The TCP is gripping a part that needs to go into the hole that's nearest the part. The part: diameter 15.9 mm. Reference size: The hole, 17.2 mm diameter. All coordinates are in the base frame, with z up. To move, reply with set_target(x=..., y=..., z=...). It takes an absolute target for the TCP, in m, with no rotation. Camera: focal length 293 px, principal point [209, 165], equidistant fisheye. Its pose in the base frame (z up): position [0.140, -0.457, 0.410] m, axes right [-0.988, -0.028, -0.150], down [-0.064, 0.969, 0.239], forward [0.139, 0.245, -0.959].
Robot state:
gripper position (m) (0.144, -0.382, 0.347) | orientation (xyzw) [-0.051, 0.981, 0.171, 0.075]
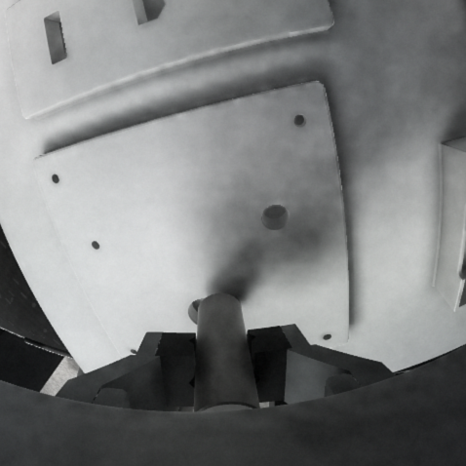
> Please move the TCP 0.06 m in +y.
set_target(x=0.144, y=-0.322, z=0.347)
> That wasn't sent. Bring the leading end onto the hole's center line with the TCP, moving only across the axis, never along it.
set_target(x=0.148, y=-0.374, z=0.347)
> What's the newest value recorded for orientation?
[-0.051, 0.981, 0.171, 0.075]
